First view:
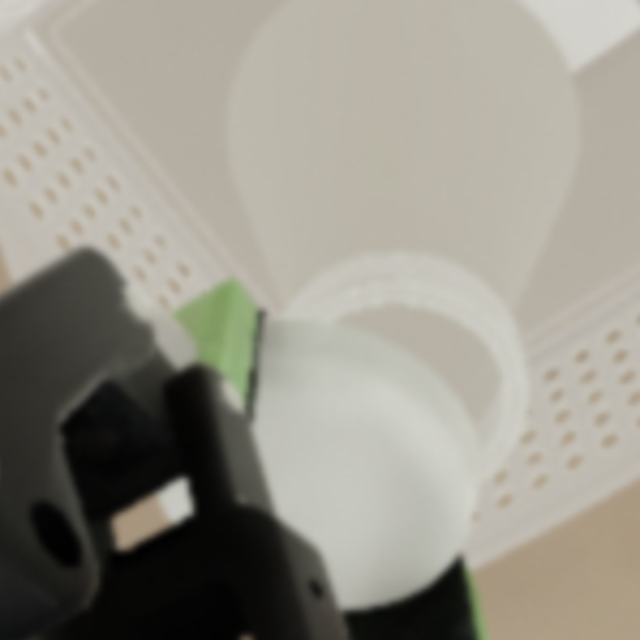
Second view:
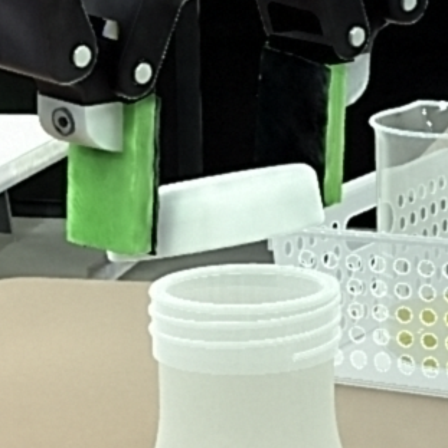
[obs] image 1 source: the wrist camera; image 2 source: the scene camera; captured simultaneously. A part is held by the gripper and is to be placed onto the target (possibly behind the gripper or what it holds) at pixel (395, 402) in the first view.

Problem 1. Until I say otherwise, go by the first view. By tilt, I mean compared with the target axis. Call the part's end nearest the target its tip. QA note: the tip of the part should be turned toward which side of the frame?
Left

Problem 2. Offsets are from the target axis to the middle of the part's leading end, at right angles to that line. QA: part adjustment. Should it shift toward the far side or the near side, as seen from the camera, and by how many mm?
Near side, 5.2 mm

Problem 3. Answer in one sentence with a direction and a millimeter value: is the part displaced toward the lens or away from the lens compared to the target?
It is displaced 5.2 mm away from the lens.

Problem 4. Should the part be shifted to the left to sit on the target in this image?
No

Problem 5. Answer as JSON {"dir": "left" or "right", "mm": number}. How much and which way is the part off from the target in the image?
{"dir": "left", "mm": 11.4}

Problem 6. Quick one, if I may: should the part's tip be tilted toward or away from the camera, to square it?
Away
